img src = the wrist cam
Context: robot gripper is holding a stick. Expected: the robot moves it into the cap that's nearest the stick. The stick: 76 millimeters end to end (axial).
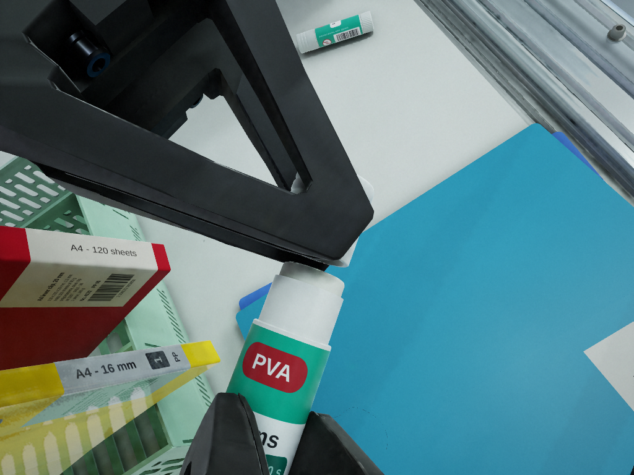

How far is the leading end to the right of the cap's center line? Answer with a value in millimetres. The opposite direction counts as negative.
2.8

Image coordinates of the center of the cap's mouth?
[309, 252]

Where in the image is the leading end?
[314, 271]

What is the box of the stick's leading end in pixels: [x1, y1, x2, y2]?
[284, 259, 345, 283]

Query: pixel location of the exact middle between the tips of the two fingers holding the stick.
[260, 425]

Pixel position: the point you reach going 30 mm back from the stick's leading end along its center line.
[270, 394]

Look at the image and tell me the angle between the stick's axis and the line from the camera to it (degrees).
83°

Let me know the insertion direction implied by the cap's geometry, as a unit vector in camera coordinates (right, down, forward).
[0.34, -0.92, 0.18]

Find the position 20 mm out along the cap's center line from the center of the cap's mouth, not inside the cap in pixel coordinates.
[279, 332]

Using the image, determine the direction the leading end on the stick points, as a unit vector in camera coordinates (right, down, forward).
[0.34, -0.92, 0.19]

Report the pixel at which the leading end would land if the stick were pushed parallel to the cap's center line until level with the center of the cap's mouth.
[320, 257]

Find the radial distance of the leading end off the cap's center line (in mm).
2.8 mm
